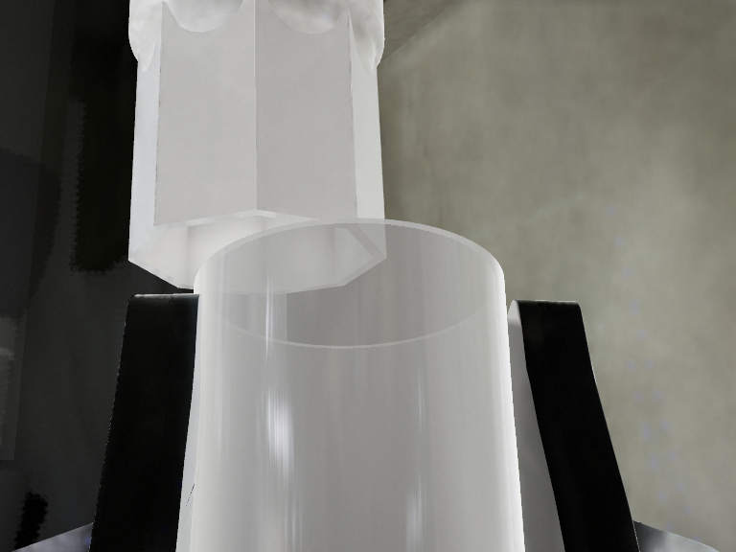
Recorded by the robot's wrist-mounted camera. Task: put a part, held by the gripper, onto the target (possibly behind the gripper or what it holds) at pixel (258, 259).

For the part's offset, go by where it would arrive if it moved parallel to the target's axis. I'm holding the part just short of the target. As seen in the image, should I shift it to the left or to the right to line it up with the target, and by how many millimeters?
To the left, 10.6 mm
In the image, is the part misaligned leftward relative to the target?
No
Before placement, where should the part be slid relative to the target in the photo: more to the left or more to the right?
It should be slid more to the left.
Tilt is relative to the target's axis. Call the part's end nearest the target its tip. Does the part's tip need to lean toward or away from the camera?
It needs to lean toward the camera.
